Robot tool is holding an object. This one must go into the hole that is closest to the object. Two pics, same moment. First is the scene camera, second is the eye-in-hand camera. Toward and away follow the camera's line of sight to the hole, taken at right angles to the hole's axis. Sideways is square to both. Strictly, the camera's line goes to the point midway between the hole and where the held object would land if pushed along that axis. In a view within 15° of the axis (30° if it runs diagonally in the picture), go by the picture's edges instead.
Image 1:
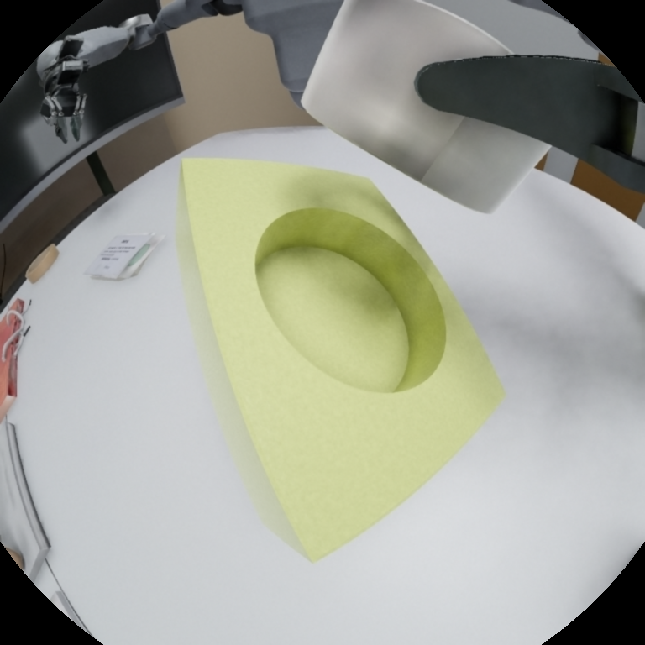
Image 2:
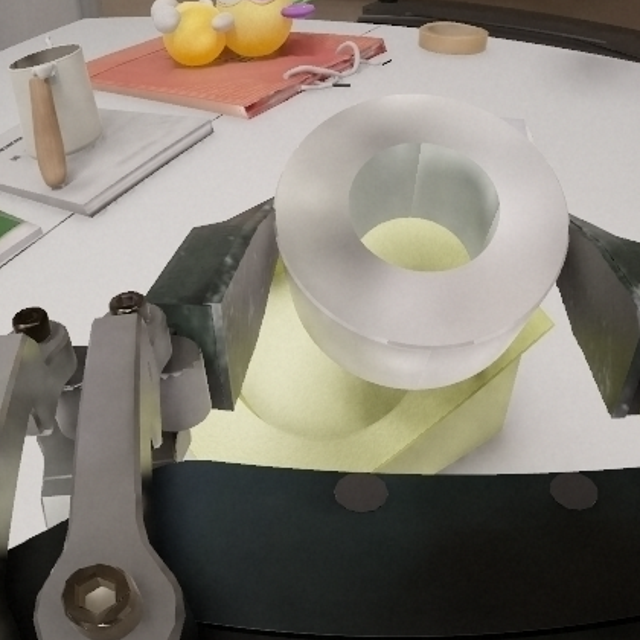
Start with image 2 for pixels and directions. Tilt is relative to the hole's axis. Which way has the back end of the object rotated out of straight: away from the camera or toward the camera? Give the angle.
Away from the camera, 4°
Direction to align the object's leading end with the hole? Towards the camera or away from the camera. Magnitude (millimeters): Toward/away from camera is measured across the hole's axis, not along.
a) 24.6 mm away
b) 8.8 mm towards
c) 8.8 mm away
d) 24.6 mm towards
b
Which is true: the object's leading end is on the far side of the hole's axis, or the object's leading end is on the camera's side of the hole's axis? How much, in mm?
8.8 mm to the far side
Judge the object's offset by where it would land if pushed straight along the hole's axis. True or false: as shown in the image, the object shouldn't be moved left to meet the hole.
False
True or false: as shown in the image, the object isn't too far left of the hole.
True
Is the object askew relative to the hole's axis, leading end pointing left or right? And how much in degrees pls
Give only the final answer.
0°
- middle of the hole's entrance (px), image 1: [366, 282]
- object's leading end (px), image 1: [406, 142]
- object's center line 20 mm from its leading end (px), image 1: [440, 87]
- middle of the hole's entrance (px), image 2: [320, 334]
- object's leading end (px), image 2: [411, 270]
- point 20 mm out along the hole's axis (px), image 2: [315, 316]
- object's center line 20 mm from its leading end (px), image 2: [418, 232]
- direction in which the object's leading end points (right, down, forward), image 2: [-0.03, 0.47, 0.88]
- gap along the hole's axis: 34.2 mm
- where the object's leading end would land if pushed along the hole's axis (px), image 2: [401, 309]
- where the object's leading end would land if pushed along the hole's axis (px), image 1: [349, 222]
